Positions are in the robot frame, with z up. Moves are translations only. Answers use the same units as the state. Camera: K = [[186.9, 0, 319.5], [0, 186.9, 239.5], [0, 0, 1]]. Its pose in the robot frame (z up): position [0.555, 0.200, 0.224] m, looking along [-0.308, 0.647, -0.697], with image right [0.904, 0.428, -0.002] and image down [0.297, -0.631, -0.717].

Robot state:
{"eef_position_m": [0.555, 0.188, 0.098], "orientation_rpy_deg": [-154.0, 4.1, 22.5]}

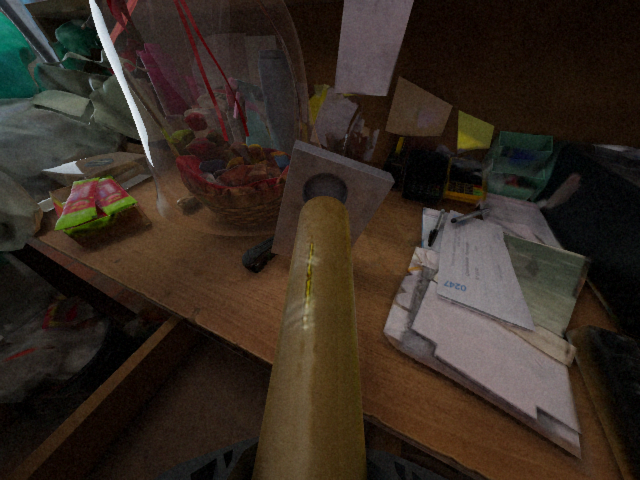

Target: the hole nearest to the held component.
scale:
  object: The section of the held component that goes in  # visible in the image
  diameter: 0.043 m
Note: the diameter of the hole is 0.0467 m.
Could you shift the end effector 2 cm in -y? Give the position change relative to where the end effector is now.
[0.000, -0.020, 0.000]
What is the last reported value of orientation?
[-154.0, 4.1, 22.5]
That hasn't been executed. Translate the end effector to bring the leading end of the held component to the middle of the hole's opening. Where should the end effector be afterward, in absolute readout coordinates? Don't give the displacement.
[0.541, 0.220, 0.097]
